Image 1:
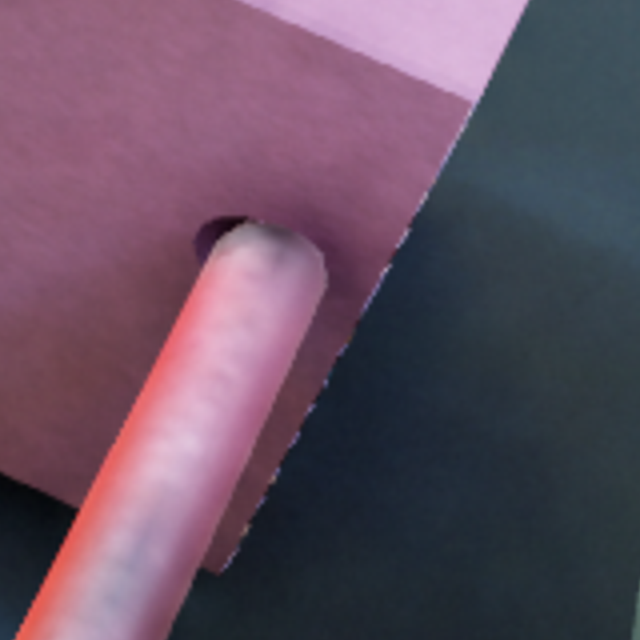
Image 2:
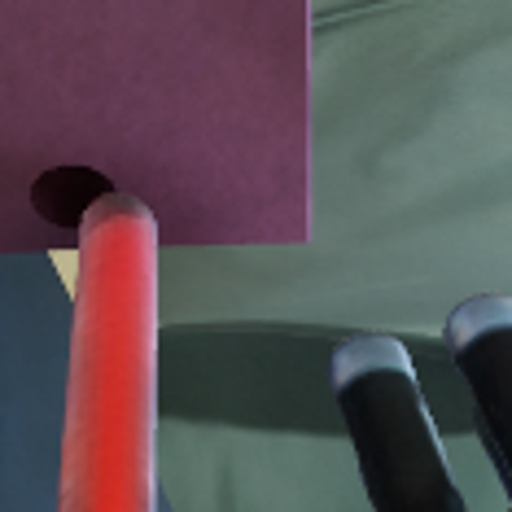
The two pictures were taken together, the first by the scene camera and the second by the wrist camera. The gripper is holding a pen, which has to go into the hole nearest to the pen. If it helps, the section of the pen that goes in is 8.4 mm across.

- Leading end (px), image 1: (279, 248)
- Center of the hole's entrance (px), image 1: (257, 262)
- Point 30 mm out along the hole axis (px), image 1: (83, 607)
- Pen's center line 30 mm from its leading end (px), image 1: (108, 603)
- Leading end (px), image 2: (118, 212)
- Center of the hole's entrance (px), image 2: (73, 197)
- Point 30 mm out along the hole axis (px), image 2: (56, 410)
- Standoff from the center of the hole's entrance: 1.5 mm
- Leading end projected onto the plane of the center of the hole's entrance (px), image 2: (119, 202)
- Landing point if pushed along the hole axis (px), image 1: (288, 231)

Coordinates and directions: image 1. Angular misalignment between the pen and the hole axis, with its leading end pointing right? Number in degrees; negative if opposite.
-1

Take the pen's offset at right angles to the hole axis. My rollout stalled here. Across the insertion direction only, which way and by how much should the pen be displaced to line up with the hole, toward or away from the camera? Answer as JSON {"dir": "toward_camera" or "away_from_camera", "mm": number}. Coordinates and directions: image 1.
{"dir": "away_from_camera", "mm": 4.8}

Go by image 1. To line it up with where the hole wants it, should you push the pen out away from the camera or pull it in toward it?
Push out

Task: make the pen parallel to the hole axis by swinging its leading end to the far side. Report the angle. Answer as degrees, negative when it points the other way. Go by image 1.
0
